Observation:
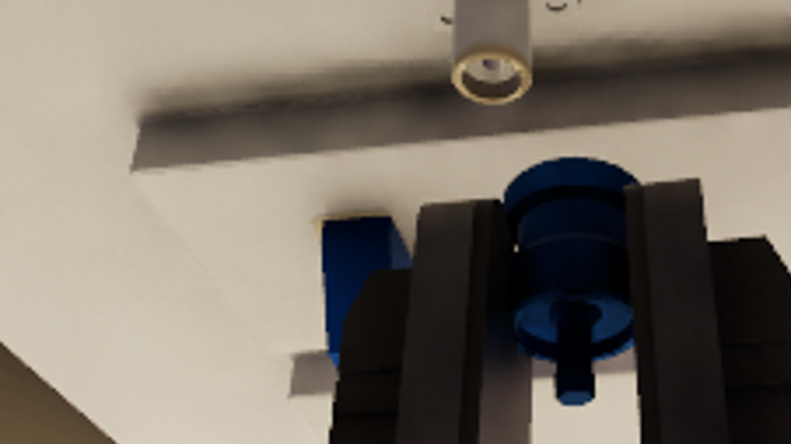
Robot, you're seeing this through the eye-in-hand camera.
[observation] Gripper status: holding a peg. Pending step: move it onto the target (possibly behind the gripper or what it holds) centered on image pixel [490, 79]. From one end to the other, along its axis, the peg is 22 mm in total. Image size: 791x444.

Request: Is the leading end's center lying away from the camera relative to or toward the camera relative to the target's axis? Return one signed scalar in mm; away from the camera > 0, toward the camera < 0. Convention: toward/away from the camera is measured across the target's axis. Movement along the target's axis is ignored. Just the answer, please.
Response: 1.3
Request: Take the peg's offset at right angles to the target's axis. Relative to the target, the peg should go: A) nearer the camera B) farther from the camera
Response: A
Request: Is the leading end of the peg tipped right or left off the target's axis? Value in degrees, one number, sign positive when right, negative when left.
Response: 0
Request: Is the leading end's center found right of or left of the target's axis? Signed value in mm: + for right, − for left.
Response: 8.5
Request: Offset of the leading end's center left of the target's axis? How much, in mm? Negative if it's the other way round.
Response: -8.5
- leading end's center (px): (574, 197)
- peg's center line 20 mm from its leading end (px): (576, 379)
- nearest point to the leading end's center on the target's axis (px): (487, 187)
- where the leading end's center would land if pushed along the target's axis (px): (573, 89)
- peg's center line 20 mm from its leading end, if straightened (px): (576, 380)
